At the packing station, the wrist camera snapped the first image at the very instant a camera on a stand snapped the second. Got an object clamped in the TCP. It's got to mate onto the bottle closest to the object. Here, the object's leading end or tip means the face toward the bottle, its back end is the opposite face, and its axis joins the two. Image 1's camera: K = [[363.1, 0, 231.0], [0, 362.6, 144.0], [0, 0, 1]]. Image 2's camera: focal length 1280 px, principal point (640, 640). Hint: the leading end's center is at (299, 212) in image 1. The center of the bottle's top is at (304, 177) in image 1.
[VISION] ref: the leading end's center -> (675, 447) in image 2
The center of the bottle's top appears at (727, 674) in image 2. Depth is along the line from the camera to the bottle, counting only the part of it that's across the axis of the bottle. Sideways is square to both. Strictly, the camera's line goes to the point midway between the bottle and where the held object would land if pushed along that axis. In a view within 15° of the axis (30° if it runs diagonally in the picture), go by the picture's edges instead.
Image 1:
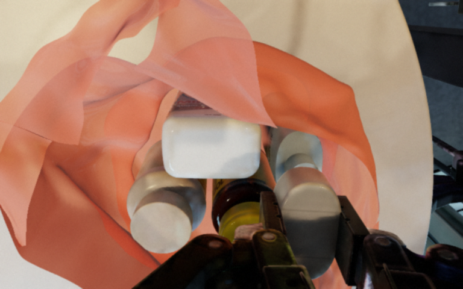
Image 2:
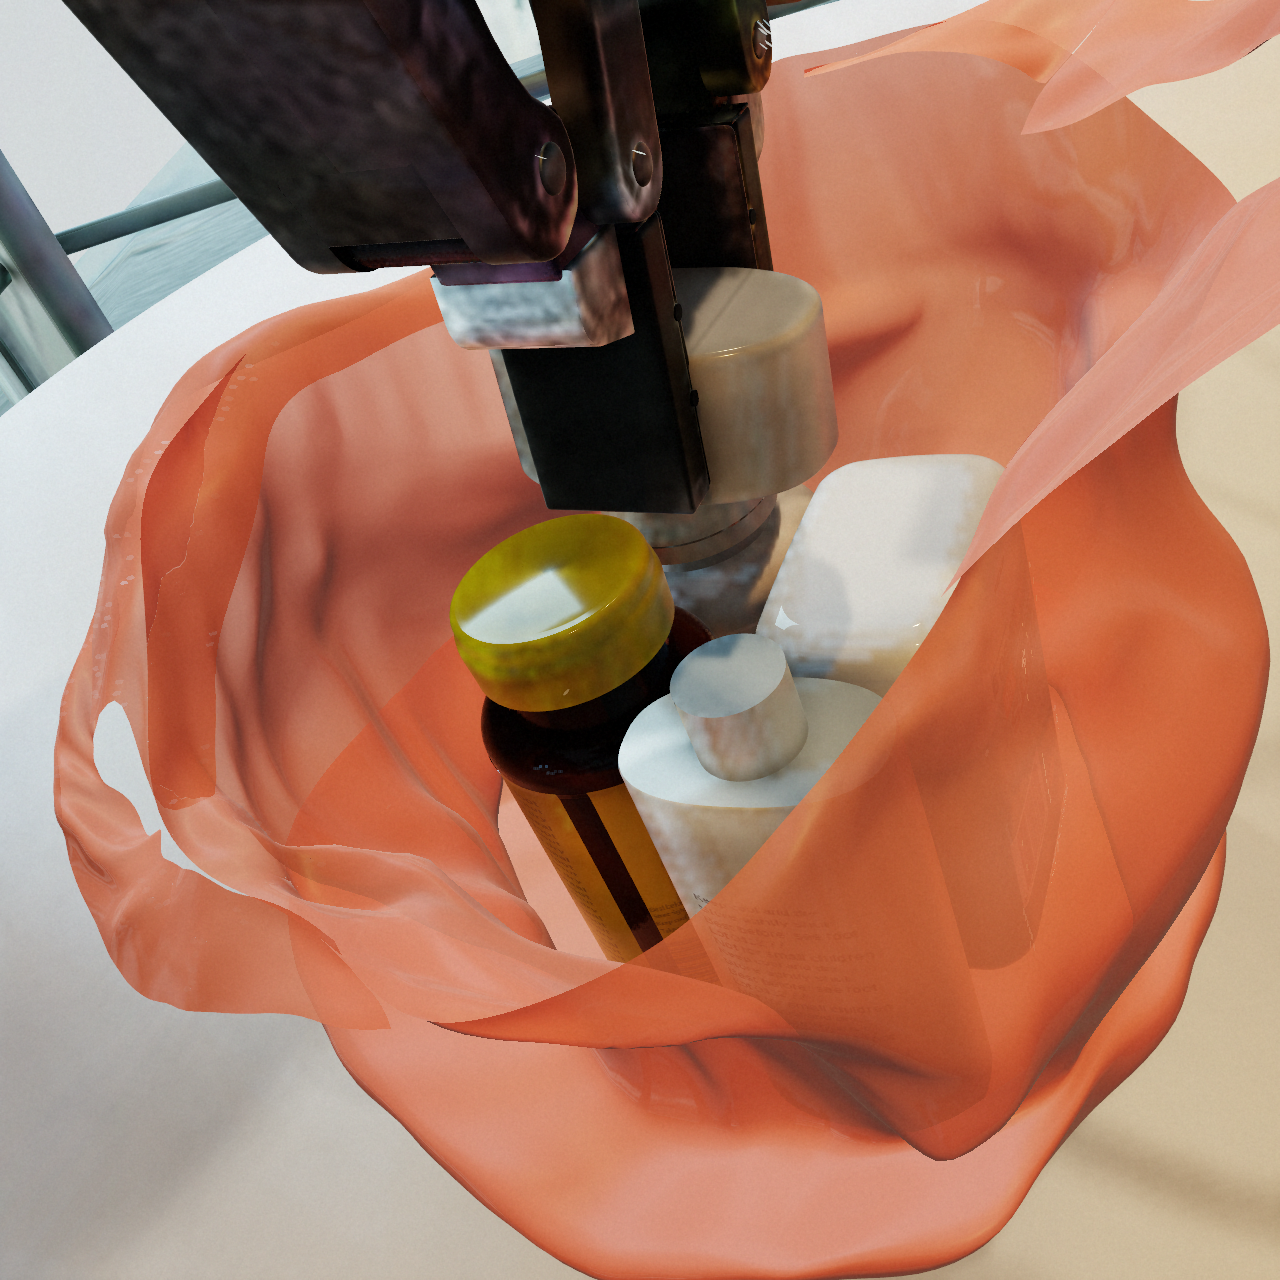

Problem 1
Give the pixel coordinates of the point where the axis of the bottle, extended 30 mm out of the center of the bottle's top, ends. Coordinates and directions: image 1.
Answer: (318, 206)
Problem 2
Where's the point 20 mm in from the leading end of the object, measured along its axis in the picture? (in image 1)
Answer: (307, 233)
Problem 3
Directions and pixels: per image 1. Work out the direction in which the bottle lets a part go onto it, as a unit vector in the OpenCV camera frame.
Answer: [-0.04, -0.37, 0.93]
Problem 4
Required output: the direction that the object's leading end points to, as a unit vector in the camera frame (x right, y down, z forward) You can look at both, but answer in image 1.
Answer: [0.02, -0.26, 0.96]
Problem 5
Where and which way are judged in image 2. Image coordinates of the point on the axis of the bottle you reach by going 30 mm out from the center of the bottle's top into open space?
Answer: (665, 515)
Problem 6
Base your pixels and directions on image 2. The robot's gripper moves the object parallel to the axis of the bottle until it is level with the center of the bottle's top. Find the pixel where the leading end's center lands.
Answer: (741, 629)
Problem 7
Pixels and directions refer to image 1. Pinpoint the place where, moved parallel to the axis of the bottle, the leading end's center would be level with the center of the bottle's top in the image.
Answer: (286, 178)
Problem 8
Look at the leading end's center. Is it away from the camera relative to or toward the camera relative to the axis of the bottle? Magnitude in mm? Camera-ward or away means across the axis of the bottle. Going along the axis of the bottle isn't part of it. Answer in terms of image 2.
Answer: away, 8.9 mm
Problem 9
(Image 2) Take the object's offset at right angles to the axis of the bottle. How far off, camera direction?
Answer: 8.9 mm too far from the camera.
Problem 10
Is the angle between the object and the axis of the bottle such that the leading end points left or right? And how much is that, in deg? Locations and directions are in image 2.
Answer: left, 7°
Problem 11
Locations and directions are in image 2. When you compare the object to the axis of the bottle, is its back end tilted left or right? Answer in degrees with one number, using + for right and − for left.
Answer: 7
